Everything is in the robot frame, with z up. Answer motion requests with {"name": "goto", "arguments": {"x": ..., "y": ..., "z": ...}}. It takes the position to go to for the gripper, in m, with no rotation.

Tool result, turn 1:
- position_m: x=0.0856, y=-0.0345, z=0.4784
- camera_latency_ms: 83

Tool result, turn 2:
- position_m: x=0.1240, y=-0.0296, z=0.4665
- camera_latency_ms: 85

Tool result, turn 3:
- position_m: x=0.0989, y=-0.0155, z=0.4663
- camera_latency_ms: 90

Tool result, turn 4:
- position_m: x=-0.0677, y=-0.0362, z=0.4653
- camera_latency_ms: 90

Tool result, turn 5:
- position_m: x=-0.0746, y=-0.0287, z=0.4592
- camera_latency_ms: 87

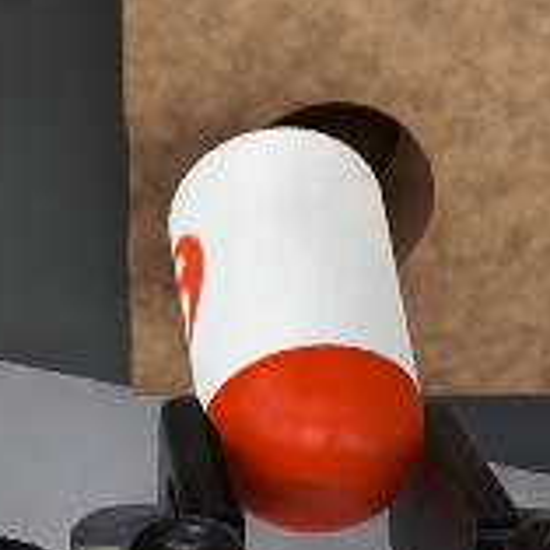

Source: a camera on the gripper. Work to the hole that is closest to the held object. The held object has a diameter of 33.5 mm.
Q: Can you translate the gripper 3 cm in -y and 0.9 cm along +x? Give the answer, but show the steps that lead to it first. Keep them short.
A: Now at x=-0.0746, y=-0.0287, z=0.4592
Move by x=0.0090, y=-0.0300, z=0.0000
x: -0.0746 + 0.0090 = -0.0656
y: -0.0287 - 0.0300 = -0.0587
z: 0.4592 + 0.0000 = 0.4592
Answer: {"name": "goto", "arguments": {"x": -0.0656, "y": -0.0587, "z": 0.4592}}
